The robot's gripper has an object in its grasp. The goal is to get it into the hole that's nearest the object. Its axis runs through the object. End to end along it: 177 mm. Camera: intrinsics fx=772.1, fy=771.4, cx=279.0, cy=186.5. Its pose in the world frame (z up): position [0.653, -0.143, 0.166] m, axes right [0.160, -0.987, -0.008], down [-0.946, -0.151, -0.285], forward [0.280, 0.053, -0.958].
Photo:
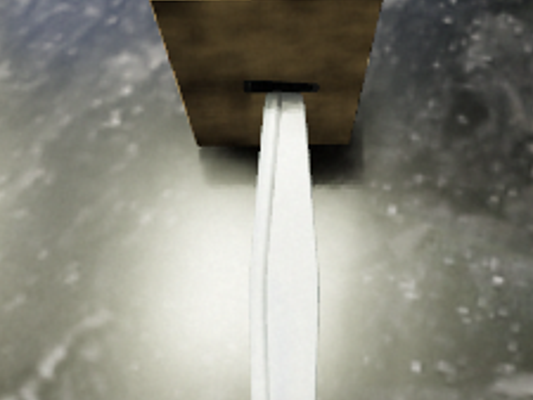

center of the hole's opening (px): (281,86)
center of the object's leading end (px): (284,92)
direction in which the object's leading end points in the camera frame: [0.01, -0.99, 0.13]
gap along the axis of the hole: 0.8 mm
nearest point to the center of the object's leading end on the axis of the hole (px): (281,90)
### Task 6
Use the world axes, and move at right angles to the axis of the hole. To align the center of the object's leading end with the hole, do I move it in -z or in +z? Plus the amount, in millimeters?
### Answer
+z, 0.8 mm
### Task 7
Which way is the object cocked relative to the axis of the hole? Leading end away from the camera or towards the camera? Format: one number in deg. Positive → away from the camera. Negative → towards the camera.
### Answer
-9
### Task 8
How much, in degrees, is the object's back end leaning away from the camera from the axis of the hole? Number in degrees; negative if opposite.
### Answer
9
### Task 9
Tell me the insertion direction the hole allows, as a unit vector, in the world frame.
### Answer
[0.98, 0.18, 0.00]
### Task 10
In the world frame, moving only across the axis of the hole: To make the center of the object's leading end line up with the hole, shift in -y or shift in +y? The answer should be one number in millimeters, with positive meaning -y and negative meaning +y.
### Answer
-0.6
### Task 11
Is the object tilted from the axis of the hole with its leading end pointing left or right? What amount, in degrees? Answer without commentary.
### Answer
right, 1°
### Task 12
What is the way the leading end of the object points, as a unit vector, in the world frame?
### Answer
[0.98, 0.15, 0.15]
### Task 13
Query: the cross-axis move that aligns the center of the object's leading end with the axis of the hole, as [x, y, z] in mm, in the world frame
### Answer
[-0.1, 0.6, 0.8]
